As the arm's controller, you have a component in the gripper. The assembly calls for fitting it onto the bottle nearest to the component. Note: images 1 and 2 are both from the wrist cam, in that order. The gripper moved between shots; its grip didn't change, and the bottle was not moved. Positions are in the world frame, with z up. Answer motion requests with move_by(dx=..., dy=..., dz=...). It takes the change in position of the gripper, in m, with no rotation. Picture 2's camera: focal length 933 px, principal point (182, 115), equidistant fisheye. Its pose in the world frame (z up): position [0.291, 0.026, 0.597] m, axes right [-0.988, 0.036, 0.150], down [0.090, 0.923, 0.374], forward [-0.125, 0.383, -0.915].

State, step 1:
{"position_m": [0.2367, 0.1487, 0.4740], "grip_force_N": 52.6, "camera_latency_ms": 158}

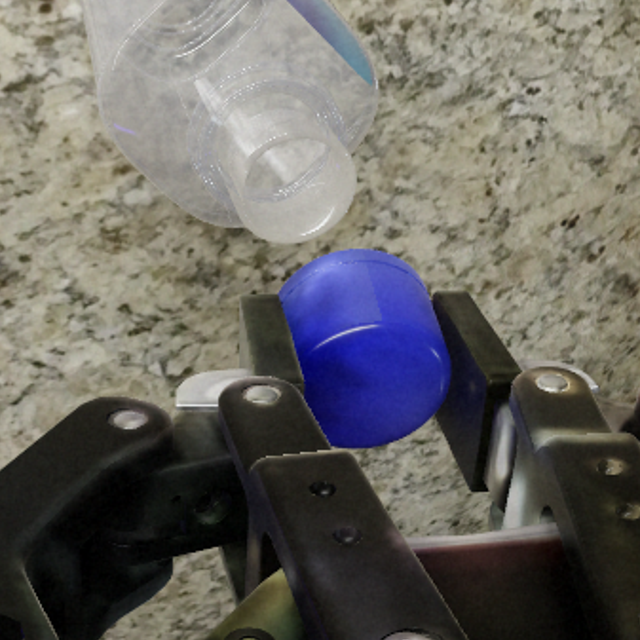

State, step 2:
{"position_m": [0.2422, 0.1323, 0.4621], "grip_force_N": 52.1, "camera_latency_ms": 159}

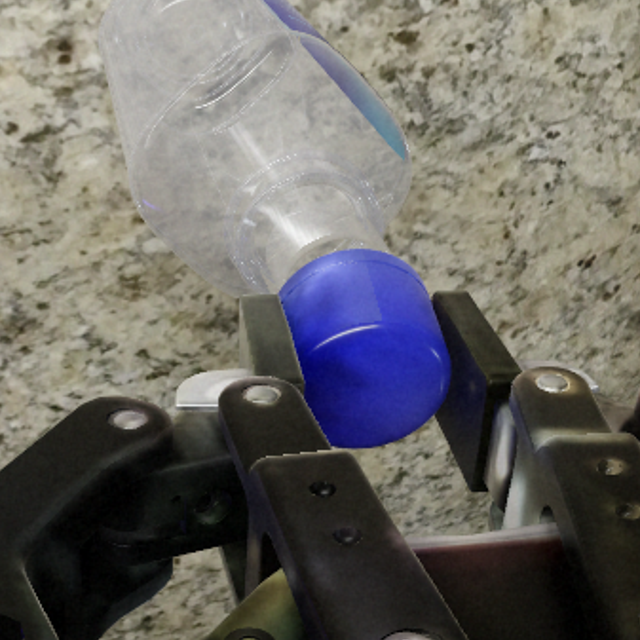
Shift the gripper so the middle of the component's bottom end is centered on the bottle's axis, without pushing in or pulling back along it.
move_by(dx=0.0003, dy=-0.0016, dz=0.0000)

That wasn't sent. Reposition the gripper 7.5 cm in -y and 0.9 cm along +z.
move_by(dx=0.0000, dy=-0.0750, dz=0.0090)

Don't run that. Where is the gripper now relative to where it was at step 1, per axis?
[0.0055, -0.0164, -0.0119]
